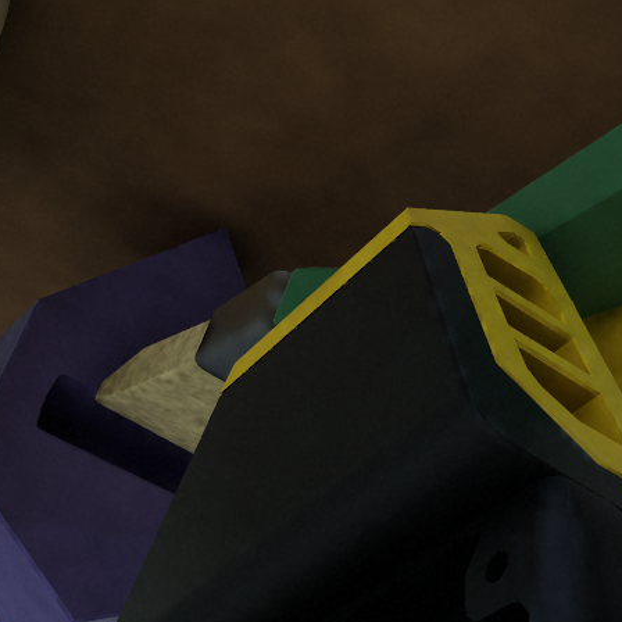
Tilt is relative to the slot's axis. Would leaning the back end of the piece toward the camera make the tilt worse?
Yes
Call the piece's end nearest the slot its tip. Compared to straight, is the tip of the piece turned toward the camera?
No
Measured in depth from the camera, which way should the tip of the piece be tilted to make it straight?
Toward the camera
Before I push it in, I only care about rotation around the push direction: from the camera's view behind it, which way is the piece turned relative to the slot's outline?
Clockwise
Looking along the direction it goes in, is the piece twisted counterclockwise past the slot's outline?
No.
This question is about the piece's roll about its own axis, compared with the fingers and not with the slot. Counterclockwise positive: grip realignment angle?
+2°
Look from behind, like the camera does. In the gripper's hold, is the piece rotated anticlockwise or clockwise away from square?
It's rotated clockwise by 2 degrees.
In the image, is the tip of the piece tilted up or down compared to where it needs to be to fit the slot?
up
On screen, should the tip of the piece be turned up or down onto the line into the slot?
down
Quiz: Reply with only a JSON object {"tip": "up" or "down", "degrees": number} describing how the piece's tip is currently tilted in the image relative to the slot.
{"tip": "up", "degrees": 2}
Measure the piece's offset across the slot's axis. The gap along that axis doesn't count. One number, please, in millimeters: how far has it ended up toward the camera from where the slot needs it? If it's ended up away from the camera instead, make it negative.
-8 mm
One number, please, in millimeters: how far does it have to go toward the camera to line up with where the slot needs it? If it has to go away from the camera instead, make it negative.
+8 mm
